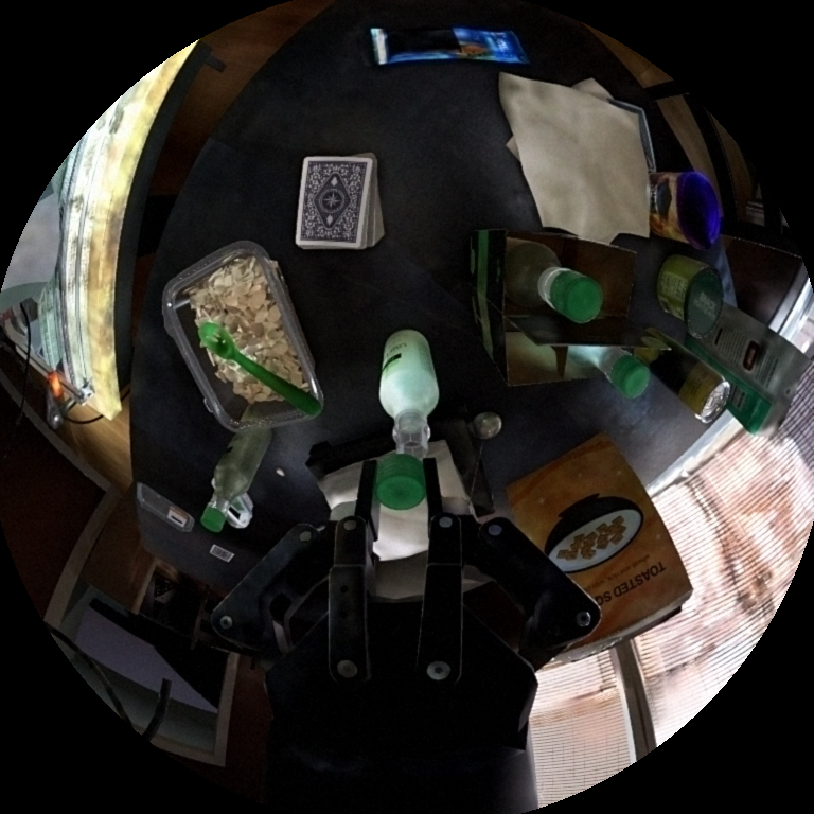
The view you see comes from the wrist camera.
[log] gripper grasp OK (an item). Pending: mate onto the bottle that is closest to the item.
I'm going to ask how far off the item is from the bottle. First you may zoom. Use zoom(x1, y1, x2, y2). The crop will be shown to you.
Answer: zoom(310, 390, 460, 540)
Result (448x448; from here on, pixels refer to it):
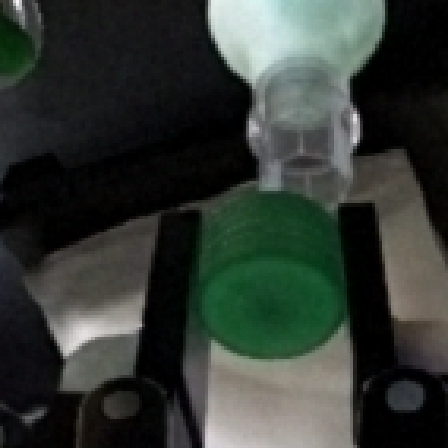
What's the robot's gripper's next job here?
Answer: Tilt the item's rear end 9.4 degrees away from the camera, pivoting on its leading end. Move the item 7 mm right and 13 mm away from the camera. Then slide it straight on.
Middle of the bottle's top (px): [305, 185]
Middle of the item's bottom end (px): [271, 242]
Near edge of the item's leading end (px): [269, 184]
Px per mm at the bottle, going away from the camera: 3.4
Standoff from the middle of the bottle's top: 28 mm
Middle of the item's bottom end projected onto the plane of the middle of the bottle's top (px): [271, 140]
